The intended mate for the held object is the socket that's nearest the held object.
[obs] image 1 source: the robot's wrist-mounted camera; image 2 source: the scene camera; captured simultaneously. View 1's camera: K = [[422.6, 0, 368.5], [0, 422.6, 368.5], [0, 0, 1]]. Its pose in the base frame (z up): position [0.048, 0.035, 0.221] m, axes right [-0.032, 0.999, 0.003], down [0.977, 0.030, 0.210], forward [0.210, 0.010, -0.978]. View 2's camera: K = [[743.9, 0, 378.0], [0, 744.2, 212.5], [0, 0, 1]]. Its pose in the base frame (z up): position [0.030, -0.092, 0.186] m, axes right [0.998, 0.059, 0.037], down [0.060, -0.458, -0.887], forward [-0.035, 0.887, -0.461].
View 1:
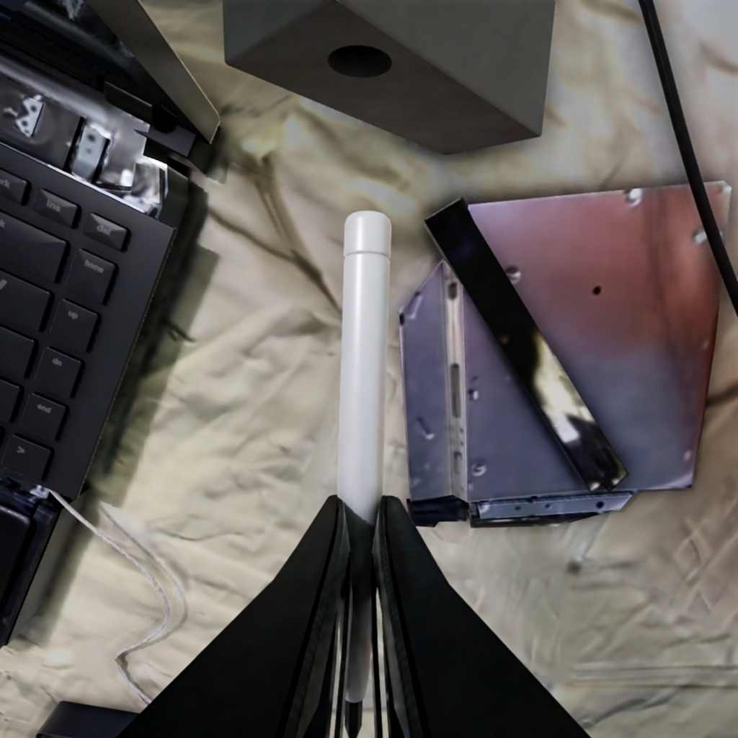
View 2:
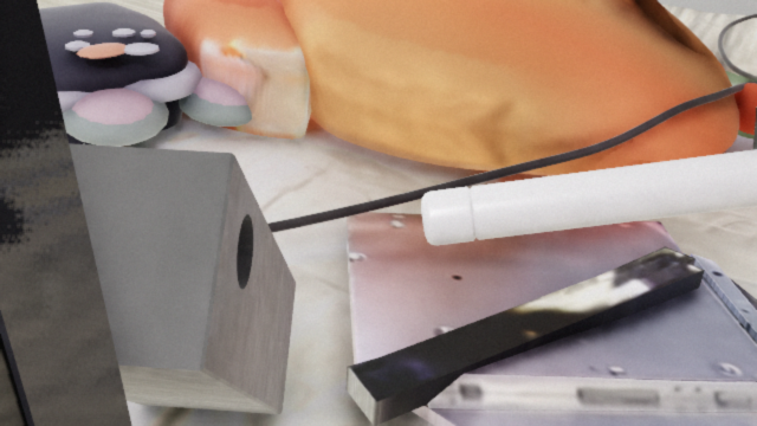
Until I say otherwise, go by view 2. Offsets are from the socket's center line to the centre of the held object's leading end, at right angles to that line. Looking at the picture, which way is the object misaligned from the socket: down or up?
Up
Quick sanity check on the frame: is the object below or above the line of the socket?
Above
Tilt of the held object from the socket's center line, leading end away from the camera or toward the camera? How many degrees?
6.1 degrees away
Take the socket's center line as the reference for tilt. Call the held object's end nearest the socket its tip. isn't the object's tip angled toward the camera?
no
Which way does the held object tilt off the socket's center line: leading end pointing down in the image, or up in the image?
down
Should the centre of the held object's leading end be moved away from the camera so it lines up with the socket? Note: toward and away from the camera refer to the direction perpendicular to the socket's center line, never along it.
yes
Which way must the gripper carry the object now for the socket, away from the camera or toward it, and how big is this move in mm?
Away from the camera, 1.3 mm.
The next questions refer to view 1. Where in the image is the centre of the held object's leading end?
(368, 216)
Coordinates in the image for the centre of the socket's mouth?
(359, 62)
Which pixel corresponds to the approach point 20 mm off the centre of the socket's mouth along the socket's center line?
(357, 157)
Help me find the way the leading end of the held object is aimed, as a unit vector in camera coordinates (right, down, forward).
[0.03, -1.00, 0.00]
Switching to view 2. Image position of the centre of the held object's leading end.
(423, 219)
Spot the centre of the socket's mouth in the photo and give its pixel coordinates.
(245, 251)
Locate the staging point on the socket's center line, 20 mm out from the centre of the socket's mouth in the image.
(347, 258)
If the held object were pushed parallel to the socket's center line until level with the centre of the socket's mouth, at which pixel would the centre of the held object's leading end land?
(246, 209)
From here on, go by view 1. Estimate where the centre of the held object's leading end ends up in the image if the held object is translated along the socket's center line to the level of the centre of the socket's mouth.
(373, 44)
